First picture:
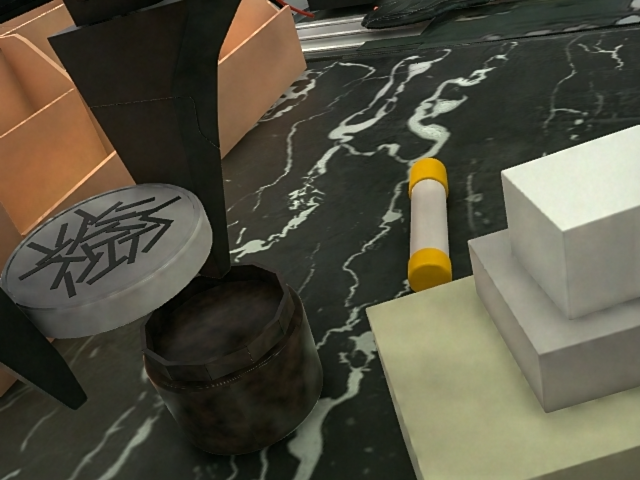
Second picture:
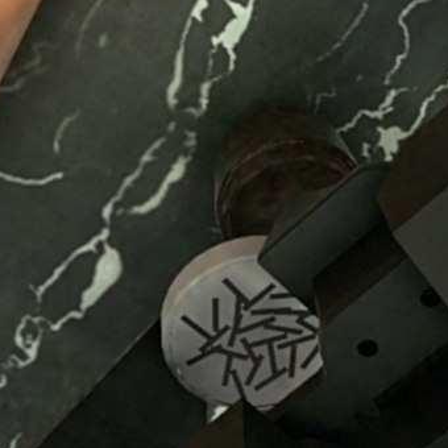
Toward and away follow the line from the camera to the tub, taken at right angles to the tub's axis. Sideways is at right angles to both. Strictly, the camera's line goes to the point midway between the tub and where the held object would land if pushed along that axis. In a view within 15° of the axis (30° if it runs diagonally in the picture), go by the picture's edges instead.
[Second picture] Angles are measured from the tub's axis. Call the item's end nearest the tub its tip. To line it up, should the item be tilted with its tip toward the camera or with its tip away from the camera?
Tilt it 3° with its tip away from the camera.
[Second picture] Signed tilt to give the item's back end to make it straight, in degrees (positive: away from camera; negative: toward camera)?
-3°
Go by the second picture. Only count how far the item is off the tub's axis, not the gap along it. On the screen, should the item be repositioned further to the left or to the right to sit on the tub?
It should be repositioned further to the right.
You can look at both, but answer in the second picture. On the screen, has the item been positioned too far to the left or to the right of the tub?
It has been positioned too far to the left.
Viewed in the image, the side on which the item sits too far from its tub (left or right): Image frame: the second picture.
Left
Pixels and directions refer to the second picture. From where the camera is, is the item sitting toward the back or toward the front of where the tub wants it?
back
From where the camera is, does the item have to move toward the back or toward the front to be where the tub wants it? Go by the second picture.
front
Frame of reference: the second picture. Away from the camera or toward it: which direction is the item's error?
Away from the camera.
